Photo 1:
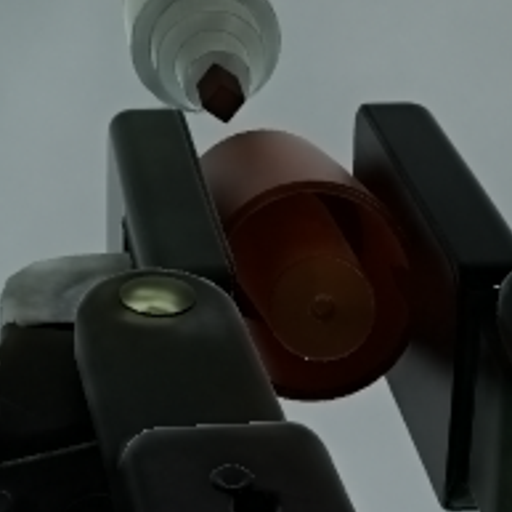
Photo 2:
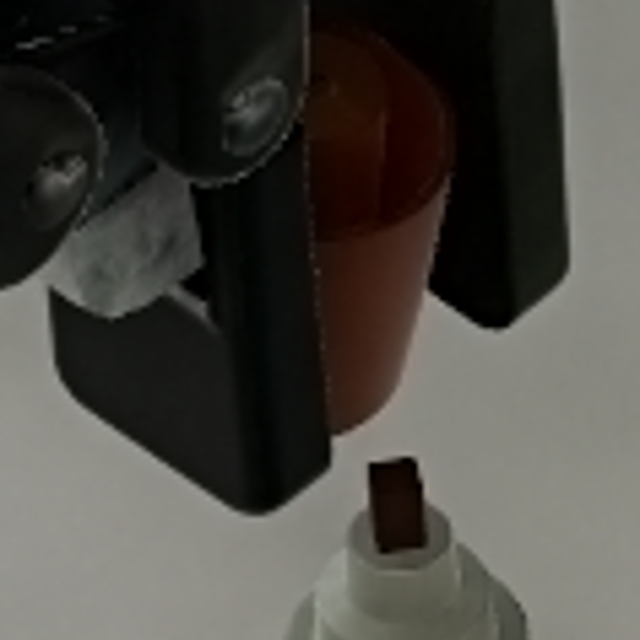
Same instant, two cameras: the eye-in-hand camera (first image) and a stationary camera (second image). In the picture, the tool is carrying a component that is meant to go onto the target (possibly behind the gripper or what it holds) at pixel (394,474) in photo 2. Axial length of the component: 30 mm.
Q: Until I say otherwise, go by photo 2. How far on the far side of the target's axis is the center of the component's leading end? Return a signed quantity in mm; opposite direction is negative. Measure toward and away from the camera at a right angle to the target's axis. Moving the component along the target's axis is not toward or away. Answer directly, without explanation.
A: 3.7

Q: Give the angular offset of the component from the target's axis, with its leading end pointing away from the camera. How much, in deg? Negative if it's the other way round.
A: 10

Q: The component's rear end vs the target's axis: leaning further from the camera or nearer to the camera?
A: Nearer

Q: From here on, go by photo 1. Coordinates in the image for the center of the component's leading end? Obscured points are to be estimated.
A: (263, 216)

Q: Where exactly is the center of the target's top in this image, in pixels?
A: (224, 104)

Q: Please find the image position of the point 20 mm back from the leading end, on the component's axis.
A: (300, 273)

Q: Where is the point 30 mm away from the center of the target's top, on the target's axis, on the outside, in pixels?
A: (265, 241)

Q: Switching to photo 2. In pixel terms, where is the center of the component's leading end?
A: (279, 342)

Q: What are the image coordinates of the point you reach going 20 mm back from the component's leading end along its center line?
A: (306, 174)

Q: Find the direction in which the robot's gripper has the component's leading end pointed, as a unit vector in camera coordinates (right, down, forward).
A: [-0.06, 0.56, 0.82]

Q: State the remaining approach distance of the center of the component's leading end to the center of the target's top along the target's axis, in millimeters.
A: 10.5 mm

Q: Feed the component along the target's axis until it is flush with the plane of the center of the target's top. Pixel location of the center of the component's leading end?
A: (287, 445)

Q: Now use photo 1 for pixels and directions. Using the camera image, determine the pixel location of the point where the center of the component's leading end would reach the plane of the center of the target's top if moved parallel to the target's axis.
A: (249, 170)
